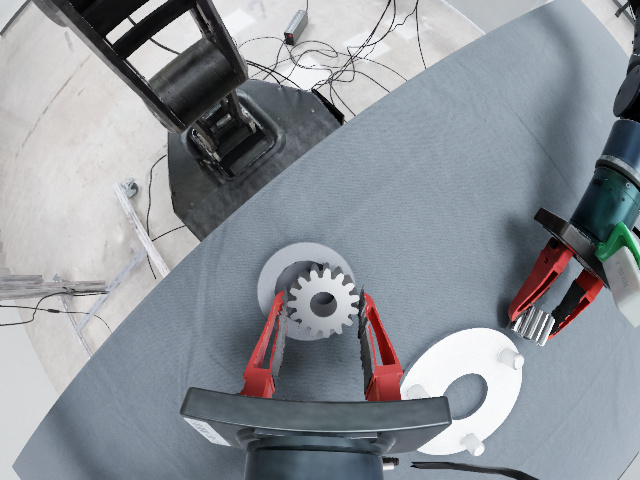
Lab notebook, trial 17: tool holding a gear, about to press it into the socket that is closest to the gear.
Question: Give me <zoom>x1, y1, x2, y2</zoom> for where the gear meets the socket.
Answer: <zoom>270, 200, 420, 350</zoom>
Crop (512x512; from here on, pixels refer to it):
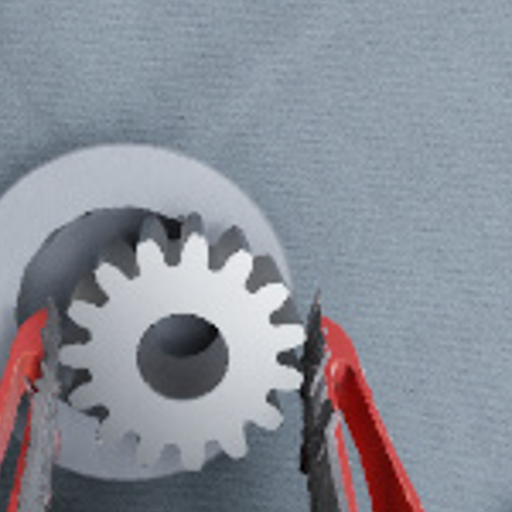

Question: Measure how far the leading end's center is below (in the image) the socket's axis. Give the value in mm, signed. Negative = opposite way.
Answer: 0.3

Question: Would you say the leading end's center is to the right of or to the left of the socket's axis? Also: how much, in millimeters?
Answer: right, 11.7 mm

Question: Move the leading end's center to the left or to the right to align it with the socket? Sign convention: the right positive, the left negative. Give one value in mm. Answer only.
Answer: -11.7

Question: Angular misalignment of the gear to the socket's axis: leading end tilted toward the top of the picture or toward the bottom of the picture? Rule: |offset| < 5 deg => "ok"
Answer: up

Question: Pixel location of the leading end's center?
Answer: (182, 319)

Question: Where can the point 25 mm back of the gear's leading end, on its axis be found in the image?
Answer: (182, 356)

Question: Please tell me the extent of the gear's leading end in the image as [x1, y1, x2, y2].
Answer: [73, 213, 290, 421]

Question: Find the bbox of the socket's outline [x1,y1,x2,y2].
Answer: [15, 206, 232, 421]

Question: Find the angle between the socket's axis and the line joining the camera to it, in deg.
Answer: 8 deg

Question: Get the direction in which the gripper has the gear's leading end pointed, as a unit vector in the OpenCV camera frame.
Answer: [0.01, -0.06, 1.00]

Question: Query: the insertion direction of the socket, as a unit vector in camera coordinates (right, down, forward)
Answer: [0.02, 0.08, 1.00]

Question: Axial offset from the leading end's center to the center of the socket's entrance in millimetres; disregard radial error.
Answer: Unclear when looking along the axis: about 0 to 20 mm. A look from the side would settle it.

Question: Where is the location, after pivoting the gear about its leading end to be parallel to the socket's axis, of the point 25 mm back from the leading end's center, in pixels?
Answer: (181, 337)

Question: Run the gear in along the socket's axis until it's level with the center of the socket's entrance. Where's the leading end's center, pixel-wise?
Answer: (182, 317)
